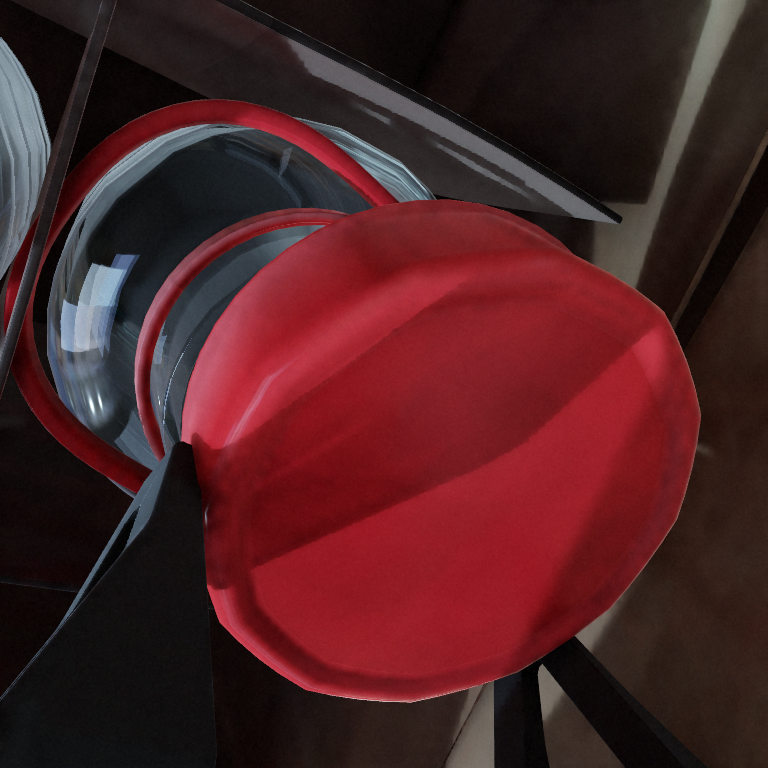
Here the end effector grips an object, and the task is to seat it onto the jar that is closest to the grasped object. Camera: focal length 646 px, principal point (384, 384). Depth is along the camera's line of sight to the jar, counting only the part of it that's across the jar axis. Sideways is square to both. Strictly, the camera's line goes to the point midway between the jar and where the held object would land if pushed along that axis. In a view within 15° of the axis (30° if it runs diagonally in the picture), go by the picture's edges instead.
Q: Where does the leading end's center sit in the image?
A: (415, 426)

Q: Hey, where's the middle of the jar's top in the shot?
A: (344, 422)

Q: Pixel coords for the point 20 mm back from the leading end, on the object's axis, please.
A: (444, 471)

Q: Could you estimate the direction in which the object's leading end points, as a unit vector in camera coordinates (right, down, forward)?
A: [-0.28, -0.43, 0.85]

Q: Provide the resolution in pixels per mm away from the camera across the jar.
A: 3.0

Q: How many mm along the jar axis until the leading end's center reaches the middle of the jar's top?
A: 28.2 mm

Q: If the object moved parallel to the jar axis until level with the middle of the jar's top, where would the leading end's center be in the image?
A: (374, 386)

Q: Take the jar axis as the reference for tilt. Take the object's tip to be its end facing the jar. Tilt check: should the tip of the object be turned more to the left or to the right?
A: left

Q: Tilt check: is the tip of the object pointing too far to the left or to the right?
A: right

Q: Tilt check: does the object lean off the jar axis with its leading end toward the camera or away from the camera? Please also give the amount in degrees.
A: 1 deg toward

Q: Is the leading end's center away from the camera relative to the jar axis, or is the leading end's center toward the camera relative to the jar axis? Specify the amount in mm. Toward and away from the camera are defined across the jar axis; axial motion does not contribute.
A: 2.3 mm toward

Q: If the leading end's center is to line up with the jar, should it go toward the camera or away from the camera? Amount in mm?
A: 2.3 mm away

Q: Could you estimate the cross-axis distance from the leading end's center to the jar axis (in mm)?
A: 13.2
